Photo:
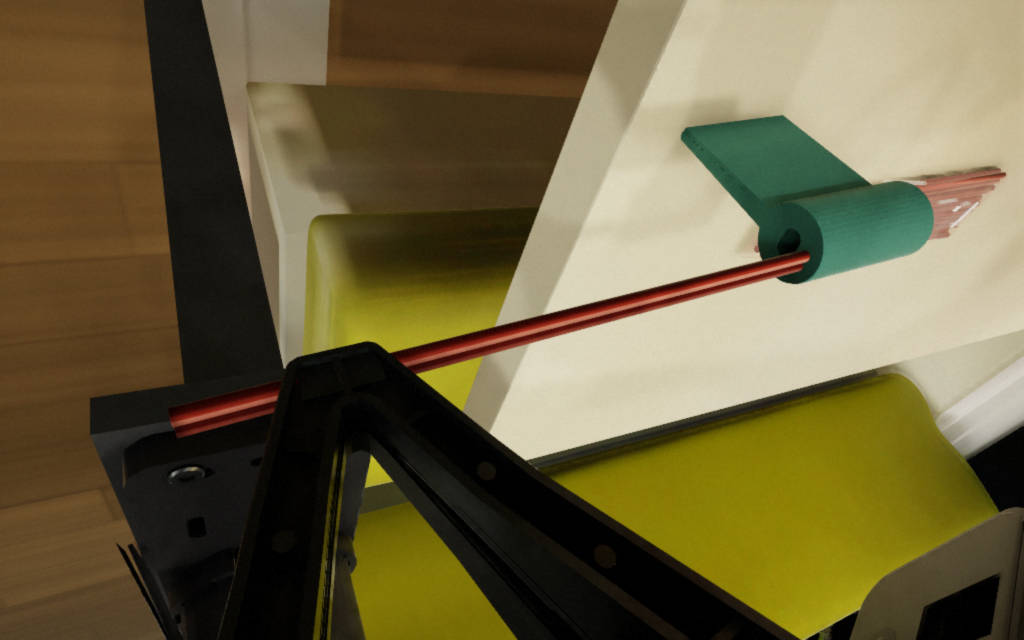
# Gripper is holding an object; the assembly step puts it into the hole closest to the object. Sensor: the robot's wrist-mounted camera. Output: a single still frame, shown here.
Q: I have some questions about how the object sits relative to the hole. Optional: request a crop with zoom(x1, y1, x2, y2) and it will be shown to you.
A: zoom(680, 150, 880, 350)
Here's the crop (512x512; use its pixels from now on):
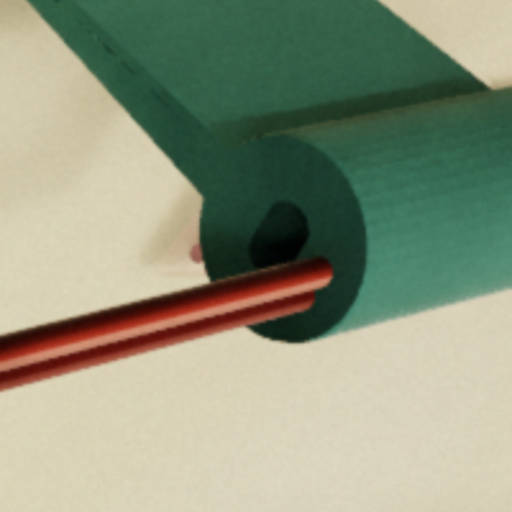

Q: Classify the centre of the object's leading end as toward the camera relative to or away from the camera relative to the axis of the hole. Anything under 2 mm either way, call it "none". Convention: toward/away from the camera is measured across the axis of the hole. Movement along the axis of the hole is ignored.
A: toward

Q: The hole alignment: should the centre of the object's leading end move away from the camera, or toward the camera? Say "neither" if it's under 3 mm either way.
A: away

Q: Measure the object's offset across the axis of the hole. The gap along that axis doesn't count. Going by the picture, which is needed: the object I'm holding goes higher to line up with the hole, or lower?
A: higher

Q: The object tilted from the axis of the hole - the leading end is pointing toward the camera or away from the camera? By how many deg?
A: away, 4°

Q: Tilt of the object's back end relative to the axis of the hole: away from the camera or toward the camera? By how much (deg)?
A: toward, 4°
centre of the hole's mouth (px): x=278, y=240
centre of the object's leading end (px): x=309, y=283
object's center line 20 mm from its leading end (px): x=149, y=324
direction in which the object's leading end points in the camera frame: [0.88, -0.22, 0.42]
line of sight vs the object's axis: 39°
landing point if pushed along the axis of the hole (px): x=324, y=279
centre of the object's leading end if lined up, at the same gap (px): x=263, y=243
